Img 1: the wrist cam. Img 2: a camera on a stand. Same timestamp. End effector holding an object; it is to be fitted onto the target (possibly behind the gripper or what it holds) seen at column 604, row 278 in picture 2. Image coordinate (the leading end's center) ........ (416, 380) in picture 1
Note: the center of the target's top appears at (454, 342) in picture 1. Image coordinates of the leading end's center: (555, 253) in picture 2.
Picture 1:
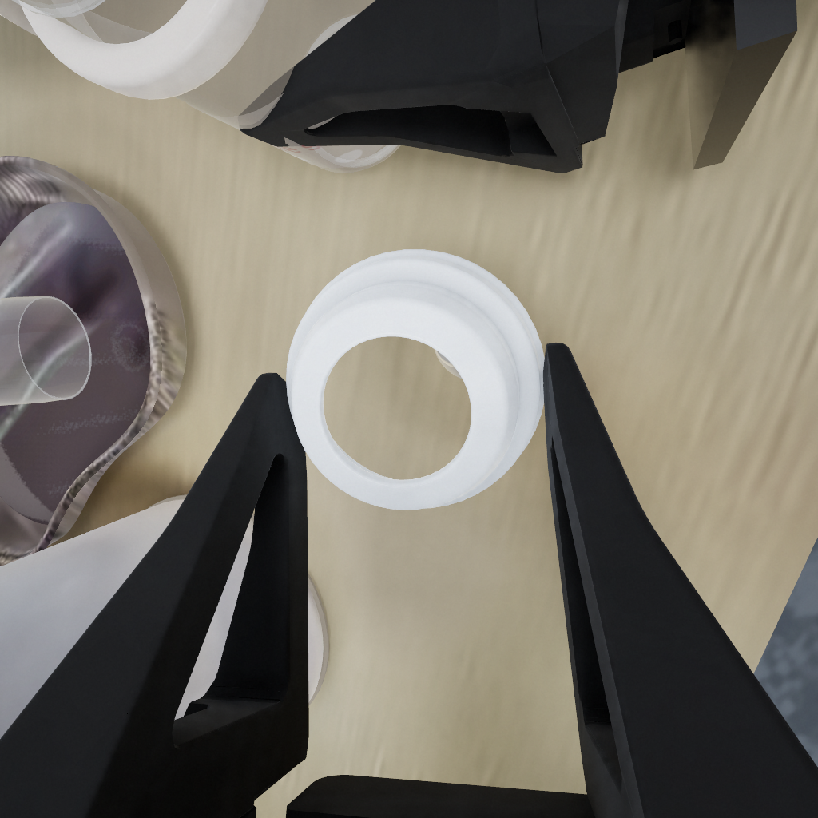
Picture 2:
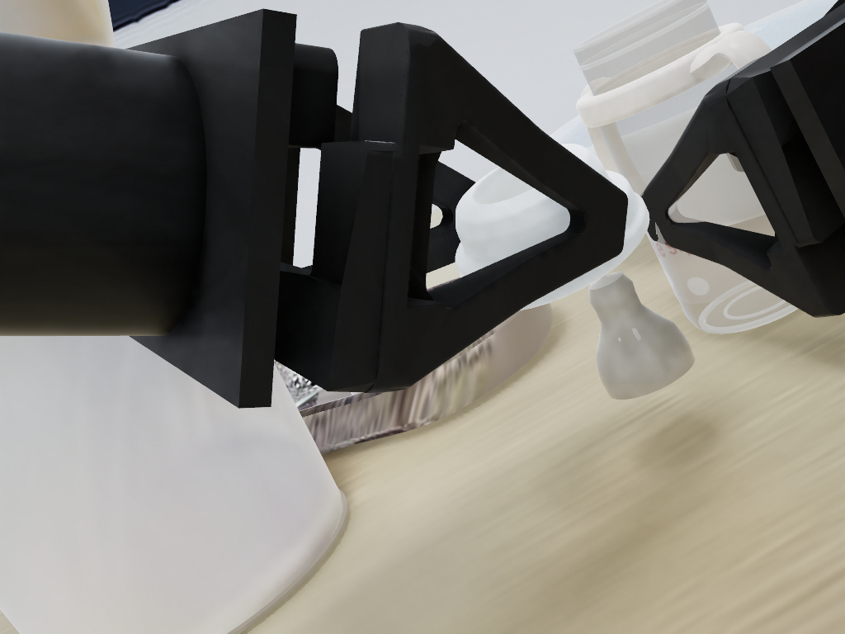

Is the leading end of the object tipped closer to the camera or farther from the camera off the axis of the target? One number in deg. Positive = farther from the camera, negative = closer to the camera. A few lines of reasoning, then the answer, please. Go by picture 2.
If it were straight, the object would be seen about 78° from end-on
It's seen about 65° from end-on
Its back end leans 78 - 65 = 13° closer to the camera, so its leading end points farther from the camera
Final answer: 13

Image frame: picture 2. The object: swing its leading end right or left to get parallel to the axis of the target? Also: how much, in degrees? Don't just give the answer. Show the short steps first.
Leading end at (555, 253)
20 mm back along its center line: (523, 188)
If it were straight, that would be at (521, 184)
The difference has a component of 0.5 px right
At about 3.99 px/mm, that's 0.5 / 3.99 = 0.1 mm
Its back end leans asin(0.1 / 20) = 0° that way
Final answer: 0°

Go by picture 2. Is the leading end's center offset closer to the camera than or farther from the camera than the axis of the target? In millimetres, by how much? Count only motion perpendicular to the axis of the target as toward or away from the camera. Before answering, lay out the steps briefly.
Picture 2: leading end at (555, 253), target at (604, 278)
Picture 1: leading end at (416, 380), target at (454, 342)
Let g be the gap along the axis, d the offset away from picture 2's camera, and s the offset to the right in picture 2
s ≈ -8.5 mm
In picture 2 it looks 11.2 mm out along the axis: 0.97 g + 0.26 d = 11.2
In picture 1 it looks 5.5 mm across the axis (down is positive): -0.67 d - 0.75 s = 5.5
Solving: g = 11.2 mm, d = 1.3 mm
Final answer: Farther, 1.3 mm
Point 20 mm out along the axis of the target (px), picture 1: (425, 350)
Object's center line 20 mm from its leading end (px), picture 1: (398, 407)
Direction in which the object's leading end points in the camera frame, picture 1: [0.16, -0.28, 0.95]
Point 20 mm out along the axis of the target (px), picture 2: (571, 210)
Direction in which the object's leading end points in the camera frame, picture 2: [0.45, 0.79, 0.41]
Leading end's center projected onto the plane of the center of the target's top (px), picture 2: (573, 291)
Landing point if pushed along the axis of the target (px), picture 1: (432, 373)

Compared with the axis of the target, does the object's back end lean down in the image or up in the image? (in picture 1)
Down

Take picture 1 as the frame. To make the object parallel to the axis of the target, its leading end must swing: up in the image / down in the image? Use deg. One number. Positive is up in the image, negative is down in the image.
-8
